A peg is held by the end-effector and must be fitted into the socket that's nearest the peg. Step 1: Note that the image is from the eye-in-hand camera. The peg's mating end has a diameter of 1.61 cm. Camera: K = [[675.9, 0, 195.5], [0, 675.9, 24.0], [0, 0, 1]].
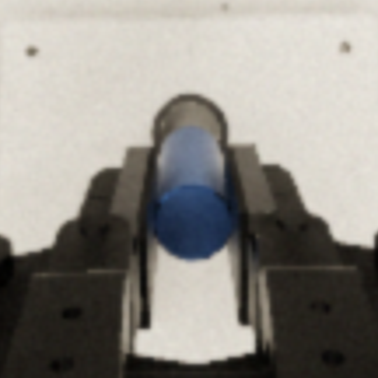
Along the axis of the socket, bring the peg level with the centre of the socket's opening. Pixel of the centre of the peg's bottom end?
(190, 152)
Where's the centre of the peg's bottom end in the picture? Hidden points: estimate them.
(190, 153)
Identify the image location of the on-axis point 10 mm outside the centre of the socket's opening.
(189, 132)
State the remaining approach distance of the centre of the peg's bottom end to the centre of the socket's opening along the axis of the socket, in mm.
Hard to tell when looking along the axis: probably 1 to 22 mm. A look from the side would settle it.
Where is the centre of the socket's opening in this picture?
(190, 132)
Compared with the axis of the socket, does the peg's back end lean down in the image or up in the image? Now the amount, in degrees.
Down, 13.5°
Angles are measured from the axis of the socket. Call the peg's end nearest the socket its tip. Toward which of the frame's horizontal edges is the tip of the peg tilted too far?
Toward the top edge
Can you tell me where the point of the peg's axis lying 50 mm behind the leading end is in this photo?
(191, 223)
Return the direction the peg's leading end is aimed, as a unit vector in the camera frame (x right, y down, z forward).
[-0.01, -0.09, 1.00]
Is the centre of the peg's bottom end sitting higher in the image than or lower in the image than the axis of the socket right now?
Lower
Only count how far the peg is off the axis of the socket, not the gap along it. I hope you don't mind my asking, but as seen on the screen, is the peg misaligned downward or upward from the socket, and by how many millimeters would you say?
Downward, 5.7 mm
